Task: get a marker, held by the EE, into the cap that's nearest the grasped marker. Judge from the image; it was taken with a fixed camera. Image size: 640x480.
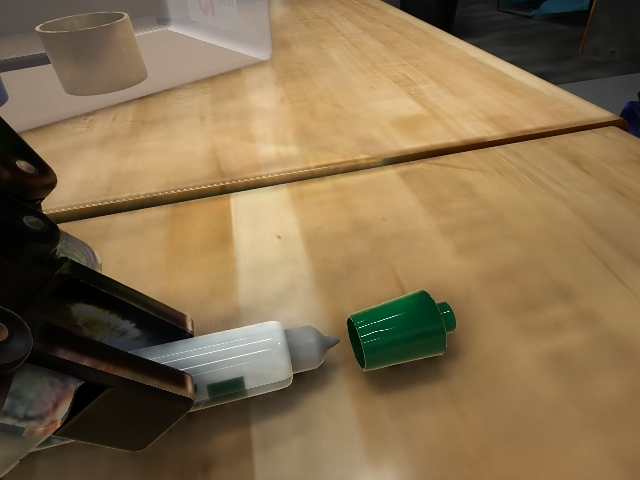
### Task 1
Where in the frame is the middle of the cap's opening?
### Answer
(355, 342)
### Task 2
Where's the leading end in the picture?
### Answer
(339, 339)
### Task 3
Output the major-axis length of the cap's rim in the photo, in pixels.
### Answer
53
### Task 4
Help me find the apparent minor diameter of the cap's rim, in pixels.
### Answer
10
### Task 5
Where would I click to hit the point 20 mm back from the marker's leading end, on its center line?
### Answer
(267, 356)
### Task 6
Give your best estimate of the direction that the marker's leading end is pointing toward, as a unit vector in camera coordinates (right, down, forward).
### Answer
[0.96, -0.16, 0.23]
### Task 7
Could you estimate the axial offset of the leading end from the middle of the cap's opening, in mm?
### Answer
3.3
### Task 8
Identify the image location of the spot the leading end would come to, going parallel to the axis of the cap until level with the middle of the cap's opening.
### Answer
(350, 336)
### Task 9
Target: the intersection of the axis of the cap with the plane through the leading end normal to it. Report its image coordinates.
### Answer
(343, 346)
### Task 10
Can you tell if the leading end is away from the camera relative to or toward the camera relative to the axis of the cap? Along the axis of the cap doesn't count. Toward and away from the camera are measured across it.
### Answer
away
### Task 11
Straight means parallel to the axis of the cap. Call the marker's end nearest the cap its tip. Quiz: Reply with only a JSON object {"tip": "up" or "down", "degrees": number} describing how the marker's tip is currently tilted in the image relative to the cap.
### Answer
{"tip": "down", "degrees": 2.8}
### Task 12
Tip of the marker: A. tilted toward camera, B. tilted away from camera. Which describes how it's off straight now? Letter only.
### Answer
B
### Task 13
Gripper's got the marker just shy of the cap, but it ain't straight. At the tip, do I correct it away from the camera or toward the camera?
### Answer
Toward
